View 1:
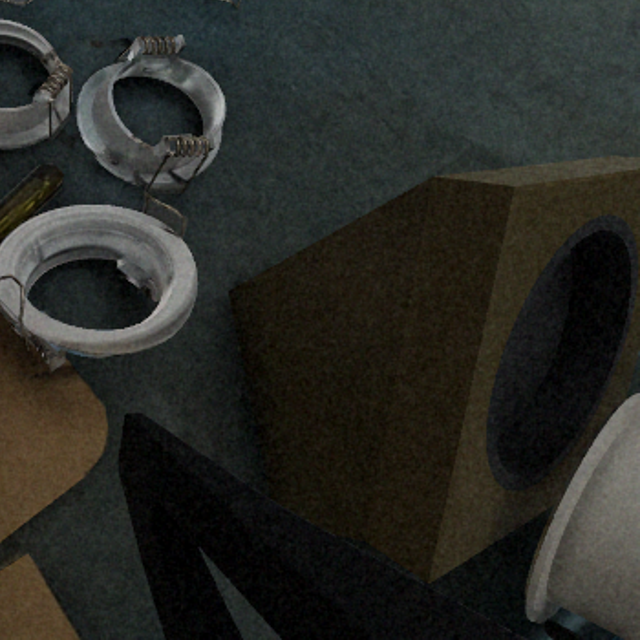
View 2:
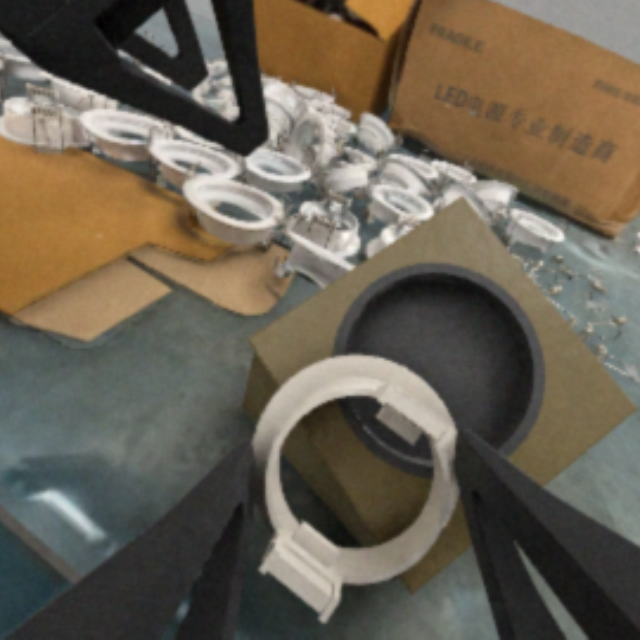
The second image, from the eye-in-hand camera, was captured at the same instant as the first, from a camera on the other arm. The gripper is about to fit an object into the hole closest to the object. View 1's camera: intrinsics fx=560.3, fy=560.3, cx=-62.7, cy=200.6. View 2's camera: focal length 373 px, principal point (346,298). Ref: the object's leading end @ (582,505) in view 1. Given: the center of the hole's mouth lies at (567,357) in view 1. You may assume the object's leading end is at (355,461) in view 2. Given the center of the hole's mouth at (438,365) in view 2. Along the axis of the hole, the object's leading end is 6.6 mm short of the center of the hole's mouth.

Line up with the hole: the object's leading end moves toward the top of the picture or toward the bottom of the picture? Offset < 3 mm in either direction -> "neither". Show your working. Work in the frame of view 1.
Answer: Leading end at (582,505), hole at (567,357)
Gap along the axis ≈ 6.6 mm
Pushed straight in, it lands at (545,488)
Its miss has a component of 130.3 px toward the bottom of the picture
Scale that way ≈ 4.01 px/mm
Offset = 130.3 / 4.01 = 32.5 mm
Final answer: Up
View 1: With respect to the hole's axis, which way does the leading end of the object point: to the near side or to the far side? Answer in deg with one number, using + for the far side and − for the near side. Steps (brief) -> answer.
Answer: If it were straight, the object would be seen about 79° from end-on
It's seen about 83° from end-on
Its tail end leans 83 - 79 = 4° to the far side, so its leading end points to the near side
Final answer: -4
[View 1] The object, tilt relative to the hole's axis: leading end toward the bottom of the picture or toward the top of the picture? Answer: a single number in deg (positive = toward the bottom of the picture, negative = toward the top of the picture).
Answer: -1
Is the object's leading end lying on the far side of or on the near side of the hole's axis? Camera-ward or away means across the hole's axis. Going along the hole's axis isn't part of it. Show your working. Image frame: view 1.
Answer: View 1: leading end at (582,505), hole at (567,357)
View 2: leading end at (355,461), hole at (438,365)
Let g be the gap along the axis, d the offset away from view 1's camera, and s the offset downward in view 1
s ≈ 32.5 mm
In view 1 it looks 11.1 mm out along the axis: 0.97 g + 0.25 d - 0.02 s = 11.1
In view 2 it looks 24.8 mm across the axis (down is positive): 1.0 d + 0.09 s = 24.8
Solving: g = 6.5 mm, d = 21.9 mm
Final answer: Far side
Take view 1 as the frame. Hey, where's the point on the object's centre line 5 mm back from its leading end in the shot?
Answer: (612,520)
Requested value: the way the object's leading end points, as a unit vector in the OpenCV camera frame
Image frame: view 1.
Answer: [-0.46, -0.23, 0.86]
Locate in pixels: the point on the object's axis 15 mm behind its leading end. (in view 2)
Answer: (357,478)
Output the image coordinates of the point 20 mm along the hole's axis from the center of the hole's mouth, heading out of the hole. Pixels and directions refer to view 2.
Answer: (456,362)
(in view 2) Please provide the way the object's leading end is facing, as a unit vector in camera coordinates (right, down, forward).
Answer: [0.00, 0.13, 0.99]
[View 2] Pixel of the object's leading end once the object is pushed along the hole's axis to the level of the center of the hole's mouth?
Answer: (355,456)
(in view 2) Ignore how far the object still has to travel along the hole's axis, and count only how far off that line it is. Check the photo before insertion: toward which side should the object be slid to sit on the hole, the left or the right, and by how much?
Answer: The right, 27.4 mm
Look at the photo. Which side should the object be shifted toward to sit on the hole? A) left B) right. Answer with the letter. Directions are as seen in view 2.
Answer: B
